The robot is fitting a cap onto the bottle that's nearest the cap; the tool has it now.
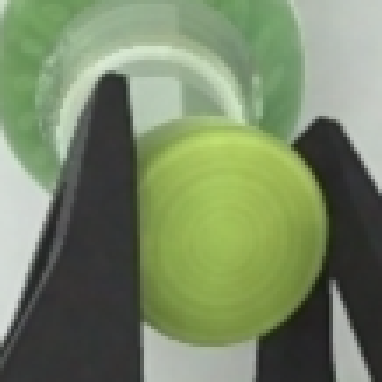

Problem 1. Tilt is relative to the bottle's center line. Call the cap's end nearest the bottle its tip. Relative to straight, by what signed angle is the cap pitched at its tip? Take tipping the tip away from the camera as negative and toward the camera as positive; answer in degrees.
-10°
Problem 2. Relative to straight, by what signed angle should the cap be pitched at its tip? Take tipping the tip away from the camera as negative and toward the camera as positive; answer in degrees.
+10°
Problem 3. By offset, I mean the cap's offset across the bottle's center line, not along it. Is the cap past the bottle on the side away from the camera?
Yes
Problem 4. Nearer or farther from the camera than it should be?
farther
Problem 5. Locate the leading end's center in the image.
(198, 222)
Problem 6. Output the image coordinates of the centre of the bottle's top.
(152, 161)
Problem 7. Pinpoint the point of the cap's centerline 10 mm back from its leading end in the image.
(220, 238)
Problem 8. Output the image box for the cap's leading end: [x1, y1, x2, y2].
[92, 114, 299, 325]
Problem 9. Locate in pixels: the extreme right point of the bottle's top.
(238, 148)
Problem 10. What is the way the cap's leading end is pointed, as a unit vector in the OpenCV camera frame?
[-0.21, -0.21, 0.95]
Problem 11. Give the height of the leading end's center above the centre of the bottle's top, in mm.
10.2 mm
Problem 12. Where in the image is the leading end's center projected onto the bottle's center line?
(154, 186)
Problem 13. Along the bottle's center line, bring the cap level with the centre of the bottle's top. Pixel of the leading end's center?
(193, 195)
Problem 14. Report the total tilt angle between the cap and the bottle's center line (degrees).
16°
